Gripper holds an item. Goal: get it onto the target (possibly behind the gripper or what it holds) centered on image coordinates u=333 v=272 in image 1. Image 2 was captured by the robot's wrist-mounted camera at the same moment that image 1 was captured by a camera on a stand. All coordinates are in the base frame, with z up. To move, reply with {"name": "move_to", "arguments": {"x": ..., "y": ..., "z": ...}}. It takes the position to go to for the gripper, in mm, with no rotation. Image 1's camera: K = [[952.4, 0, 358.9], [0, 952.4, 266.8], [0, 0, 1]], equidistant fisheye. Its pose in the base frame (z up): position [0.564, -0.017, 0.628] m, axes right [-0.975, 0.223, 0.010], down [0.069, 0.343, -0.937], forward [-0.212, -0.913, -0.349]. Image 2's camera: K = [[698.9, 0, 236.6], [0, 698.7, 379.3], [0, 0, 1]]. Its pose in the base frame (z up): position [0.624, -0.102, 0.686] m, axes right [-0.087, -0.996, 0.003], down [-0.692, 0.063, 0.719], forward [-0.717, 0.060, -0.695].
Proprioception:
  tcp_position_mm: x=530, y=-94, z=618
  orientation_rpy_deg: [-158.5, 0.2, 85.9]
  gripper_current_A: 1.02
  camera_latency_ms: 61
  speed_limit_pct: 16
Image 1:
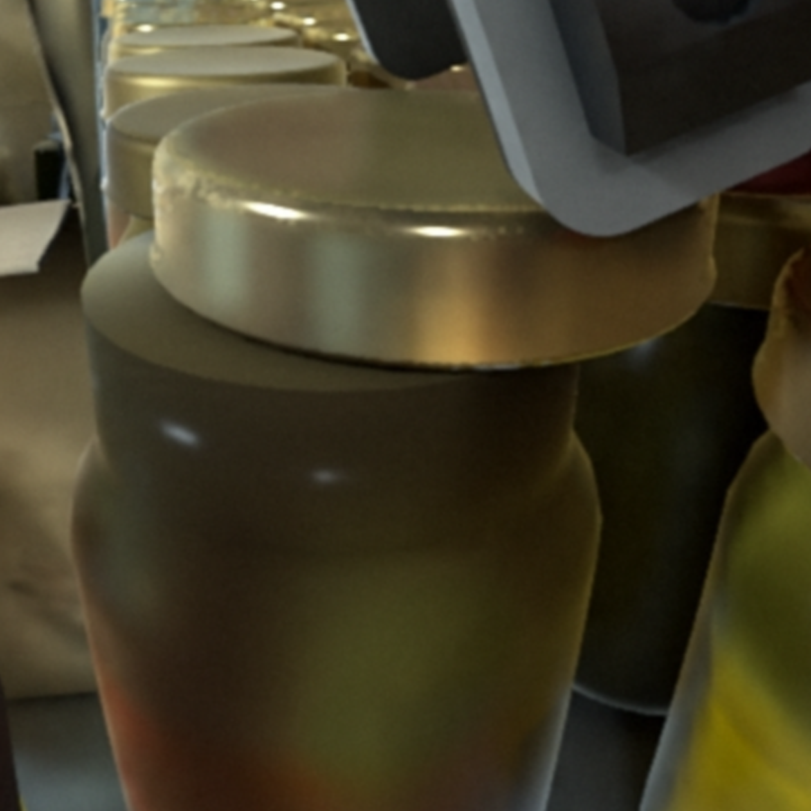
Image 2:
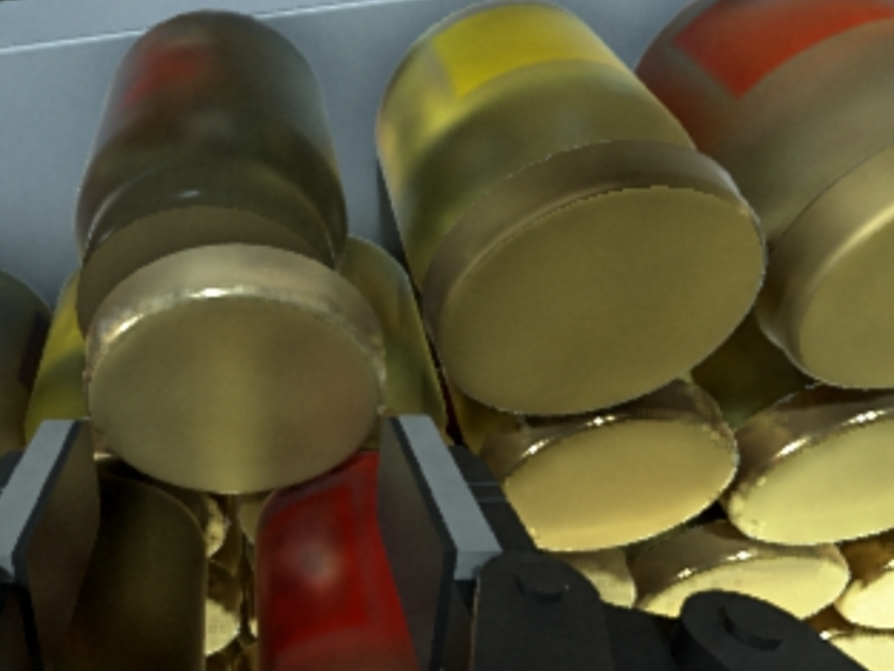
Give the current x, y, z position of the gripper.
x=530, y=-94, z=618
